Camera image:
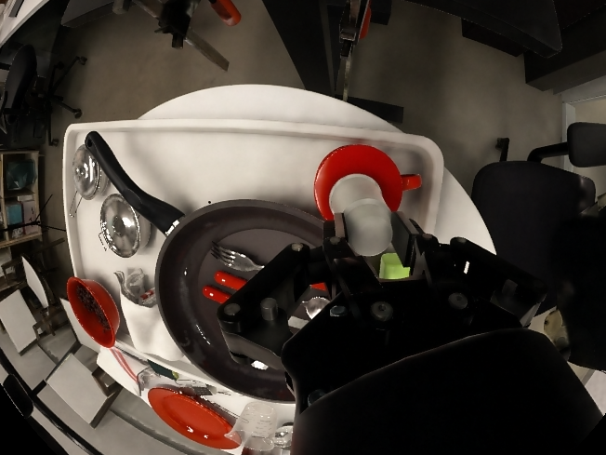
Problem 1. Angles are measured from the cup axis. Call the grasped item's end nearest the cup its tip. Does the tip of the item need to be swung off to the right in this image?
Yes.
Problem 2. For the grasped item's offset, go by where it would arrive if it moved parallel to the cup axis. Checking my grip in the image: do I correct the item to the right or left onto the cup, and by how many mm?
Right, 3.1 mm
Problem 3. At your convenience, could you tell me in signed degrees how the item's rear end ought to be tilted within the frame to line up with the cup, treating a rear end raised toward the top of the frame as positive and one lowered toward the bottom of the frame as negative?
+12.3°
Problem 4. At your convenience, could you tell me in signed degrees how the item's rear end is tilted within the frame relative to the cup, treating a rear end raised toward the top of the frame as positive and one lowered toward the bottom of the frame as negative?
-12.3°
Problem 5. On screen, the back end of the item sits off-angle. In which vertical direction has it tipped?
Down
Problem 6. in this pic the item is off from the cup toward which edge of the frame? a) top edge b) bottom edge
b
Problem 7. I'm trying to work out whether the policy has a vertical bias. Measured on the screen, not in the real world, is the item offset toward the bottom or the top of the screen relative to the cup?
Bottom
